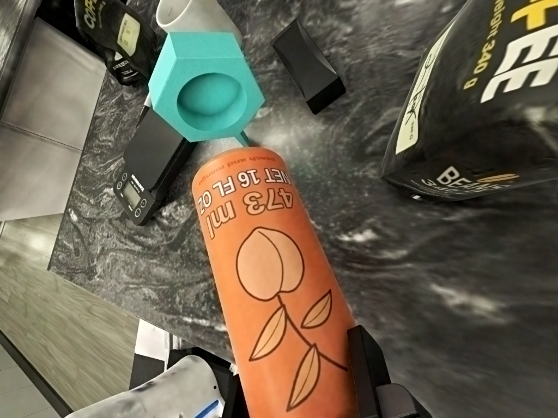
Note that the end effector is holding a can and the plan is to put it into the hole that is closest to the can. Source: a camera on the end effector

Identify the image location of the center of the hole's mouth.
(213,105)
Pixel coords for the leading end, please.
(236,170)
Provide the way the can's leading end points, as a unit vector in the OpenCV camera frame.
[-0.34, -0.86, 0.37]
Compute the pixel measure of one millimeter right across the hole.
1.0
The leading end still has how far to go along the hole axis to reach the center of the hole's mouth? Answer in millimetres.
98.8 mm
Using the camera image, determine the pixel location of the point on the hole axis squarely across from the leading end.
(242,188)
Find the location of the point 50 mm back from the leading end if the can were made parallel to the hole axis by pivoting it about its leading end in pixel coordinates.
(258,232)
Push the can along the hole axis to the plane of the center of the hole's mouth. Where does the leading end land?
(205,80)
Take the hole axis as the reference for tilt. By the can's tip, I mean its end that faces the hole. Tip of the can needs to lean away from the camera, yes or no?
Yes
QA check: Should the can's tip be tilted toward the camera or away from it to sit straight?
The tip should be tilted 2° away from the camera.
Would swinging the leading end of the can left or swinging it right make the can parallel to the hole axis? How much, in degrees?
0°
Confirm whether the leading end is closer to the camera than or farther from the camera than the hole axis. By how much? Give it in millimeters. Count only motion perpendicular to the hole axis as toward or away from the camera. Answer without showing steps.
Closer, 26.9 mm
